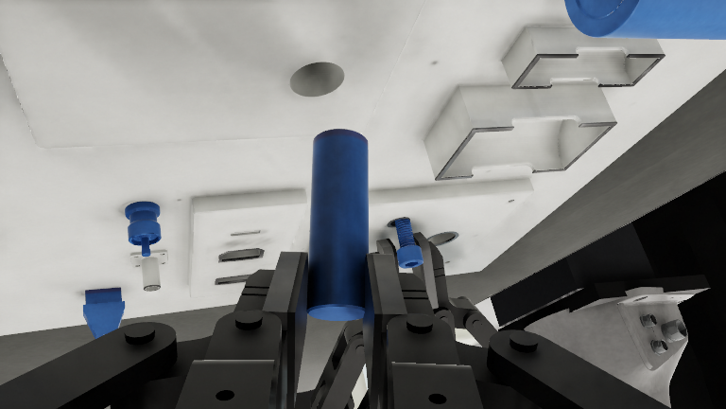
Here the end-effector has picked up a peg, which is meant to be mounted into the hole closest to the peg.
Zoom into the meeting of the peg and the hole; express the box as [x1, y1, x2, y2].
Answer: [150, 0, 540, 390]
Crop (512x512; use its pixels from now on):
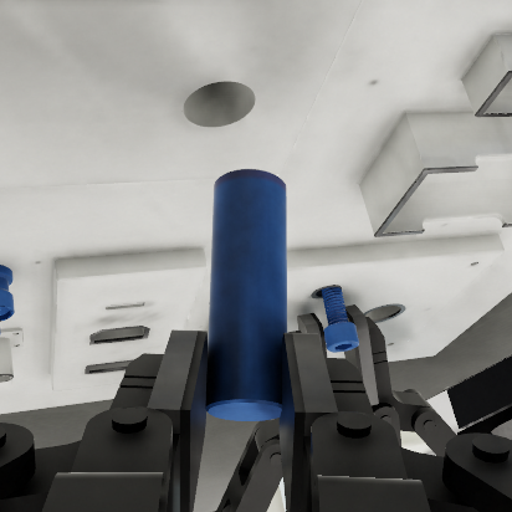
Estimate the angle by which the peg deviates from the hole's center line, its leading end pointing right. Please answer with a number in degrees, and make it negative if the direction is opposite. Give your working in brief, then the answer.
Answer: Leading end at [250, 186]
50 mm back along its center line: [245, 410]
If it were straight, that would be at [302, 404]
The difference has a component of 57.0 px left
At about 5.14 px/mm, that's 57.0 / 5.14 = 11.1 mm
Its tail end leans asin(11.1 / 50) = 13° that way, so its leading end points right
Final answer: 13
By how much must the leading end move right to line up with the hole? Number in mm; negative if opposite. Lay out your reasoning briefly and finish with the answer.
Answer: Leading end at [250, 186], hole at [219, 105]
Gap along the axis ≈ 22.6 mm
Pushed straight in, it lands at [230, 103]
Its miss has a component of 10.9 px right
Scale that way ≈ 4.33 px/mm
Offset = 10.9 / 4.33 = 2.5 mm
Final answer: -2.5
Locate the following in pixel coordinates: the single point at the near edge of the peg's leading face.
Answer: [246, 167]
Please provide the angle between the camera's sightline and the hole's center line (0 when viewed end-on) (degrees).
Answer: 54
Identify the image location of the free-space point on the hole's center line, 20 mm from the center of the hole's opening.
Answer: [236, 178]
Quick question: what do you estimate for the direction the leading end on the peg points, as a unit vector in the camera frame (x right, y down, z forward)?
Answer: [0.00, -0.92, 0.40]
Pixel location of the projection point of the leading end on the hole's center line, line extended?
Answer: [239, 188]
